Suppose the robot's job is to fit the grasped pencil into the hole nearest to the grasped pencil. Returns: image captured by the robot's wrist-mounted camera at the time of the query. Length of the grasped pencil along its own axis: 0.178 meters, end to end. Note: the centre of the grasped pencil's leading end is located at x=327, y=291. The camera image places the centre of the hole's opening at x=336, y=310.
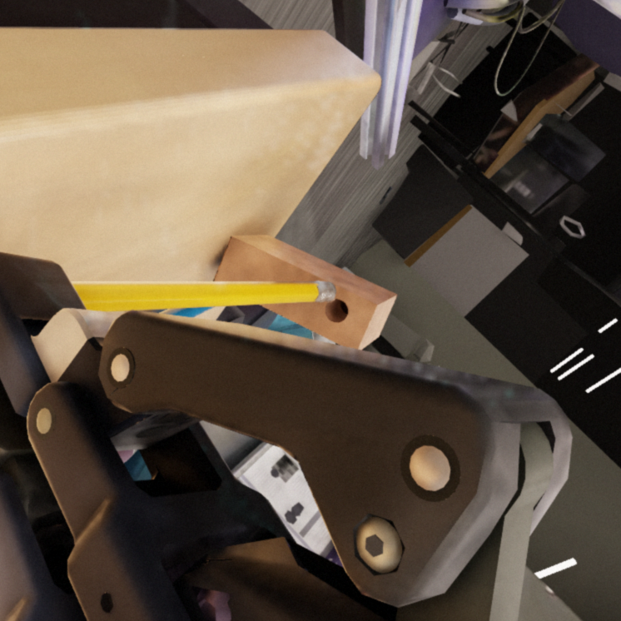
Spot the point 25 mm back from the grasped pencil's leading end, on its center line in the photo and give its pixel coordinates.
x=296, y=292
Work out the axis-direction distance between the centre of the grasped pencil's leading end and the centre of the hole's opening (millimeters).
11.8
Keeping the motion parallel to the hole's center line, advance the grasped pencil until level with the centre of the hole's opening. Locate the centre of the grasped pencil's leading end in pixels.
x=334, y=289
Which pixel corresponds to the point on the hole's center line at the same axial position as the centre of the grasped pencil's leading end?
x=329, y=313
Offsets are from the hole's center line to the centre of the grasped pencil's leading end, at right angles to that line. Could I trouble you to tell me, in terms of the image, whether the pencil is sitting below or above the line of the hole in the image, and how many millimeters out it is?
Above, 8.5 mm
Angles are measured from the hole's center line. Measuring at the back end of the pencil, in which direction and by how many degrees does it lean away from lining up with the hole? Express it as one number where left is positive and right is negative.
+11°
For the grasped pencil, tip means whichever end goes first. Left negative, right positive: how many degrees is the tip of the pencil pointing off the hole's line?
11°
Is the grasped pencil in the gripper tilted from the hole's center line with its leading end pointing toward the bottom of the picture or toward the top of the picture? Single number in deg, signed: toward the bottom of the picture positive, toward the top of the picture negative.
4
